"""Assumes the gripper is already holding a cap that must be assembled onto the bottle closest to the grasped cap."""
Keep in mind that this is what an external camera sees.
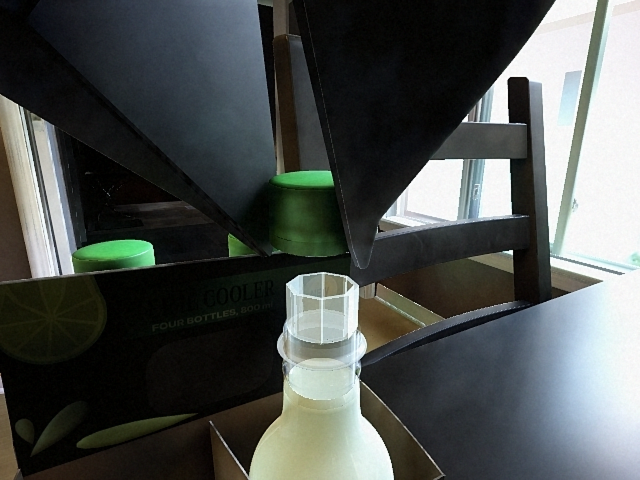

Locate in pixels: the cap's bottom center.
(316, 238)
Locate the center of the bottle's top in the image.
(322, 284)
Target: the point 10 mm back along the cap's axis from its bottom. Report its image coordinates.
(316, 203)
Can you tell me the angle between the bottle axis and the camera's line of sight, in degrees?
68
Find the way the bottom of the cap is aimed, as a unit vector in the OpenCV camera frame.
[0.00, 0.94, 0.35]
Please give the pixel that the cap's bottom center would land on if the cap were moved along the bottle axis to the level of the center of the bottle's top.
(316, 285)
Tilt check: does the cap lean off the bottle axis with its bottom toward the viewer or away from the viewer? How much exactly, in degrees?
5 deg away
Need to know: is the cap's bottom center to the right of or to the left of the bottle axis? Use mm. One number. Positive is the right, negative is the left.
-1.5
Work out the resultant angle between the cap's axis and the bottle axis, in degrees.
5
